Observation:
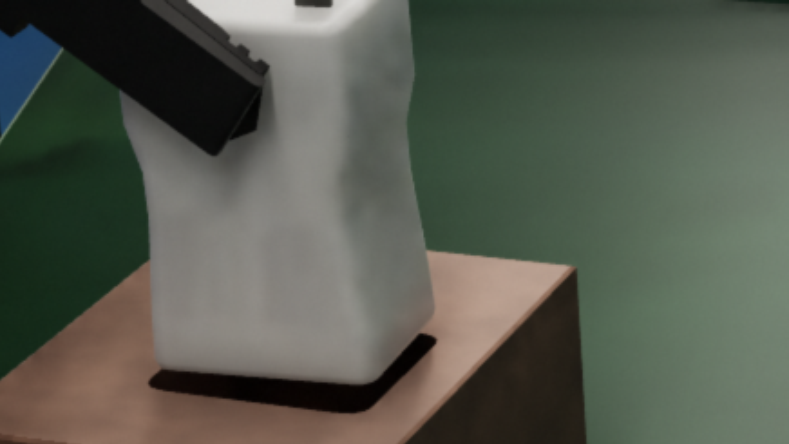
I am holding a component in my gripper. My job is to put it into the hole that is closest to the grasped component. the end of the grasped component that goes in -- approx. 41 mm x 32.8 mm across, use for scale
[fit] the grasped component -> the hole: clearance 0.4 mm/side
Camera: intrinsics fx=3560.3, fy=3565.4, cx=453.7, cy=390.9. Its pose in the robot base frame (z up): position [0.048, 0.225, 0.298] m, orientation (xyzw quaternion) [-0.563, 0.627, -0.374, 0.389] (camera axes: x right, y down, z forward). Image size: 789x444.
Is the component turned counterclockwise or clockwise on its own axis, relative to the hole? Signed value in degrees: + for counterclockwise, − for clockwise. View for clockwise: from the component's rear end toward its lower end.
+3
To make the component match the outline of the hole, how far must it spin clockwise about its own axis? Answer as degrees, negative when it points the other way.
+3
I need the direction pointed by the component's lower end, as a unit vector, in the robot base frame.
[-0.01, -0.02, -1.00]
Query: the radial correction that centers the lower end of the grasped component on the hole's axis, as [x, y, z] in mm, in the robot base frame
[-1.4, 1.0, 0.0]
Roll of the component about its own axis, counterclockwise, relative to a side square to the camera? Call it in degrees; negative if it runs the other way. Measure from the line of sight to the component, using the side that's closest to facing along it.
-25
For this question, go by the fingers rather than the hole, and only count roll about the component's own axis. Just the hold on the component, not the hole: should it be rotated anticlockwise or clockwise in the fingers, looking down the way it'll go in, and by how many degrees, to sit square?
Clockwise, 2°
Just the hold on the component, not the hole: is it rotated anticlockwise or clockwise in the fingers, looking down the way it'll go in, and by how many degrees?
Anticlockwise, 2°
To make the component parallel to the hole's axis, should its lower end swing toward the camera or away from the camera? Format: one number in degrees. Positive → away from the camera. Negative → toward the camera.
+1
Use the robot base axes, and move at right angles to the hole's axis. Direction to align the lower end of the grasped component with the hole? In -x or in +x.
-x
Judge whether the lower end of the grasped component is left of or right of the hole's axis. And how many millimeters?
right, 1 mm
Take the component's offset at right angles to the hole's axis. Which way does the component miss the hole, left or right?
right
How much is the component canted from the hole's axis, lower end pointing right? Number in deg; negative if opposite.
+1
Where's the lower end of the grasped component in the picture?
(297, 343)
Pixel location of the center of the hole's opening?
(293, 361)
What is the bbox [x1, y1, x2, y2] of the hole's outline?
[139, 310, 444, 416]
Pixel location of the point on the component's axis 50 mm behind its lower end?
(266, 65)
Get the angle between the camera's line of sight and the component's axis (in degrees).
67°
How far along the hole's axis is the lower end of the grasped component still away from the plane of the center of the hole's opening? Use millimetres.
3 mm
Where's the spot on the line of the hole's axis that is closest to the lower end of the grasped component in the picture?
(292, 347)
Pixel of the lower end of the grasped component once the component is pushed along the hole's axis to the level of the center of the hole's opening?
(298, 357)
